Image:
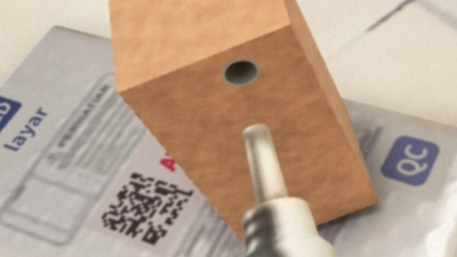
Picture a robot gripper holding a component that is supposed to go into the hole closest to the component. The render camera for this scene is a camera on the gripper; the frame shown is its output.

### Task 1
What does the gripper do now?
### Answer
Tilt the component's tail end 11 deg to the near side, pivoting on its leading end. Shift the component 4.4 mm to the far side. Then slide it straight in.

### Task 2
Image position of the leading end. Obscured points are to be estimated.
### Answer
(256, 130)

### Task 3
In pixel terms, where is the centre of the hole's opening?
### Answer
(241, 72)

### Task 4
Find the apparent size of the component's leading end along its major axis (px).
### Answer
27 px

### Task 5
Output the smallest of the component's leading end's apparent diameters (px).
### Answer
13 px

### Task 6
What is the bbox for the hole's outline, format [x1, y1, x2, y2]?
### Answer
[224, 61, 257, 84]

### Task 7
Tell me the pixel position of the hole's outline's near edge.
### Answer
(238, 61)

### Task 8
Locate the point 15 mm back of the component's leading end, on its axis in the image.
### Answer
(272, 202)

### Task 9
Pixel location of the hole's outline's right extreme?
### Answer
(257, 69)

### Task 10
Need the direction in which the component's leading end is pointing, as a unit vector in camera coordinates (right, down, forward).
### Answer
[-0.25, -0.84, 0.49]

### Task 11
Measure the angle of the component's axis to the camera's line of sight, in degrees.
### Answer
61 deg

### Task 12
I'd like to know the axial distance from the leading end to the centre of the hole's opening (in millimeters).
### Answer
19.9 mm

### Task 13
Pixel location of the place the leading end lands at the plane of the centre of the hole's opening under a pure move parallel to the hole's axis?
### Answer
(238, 57)
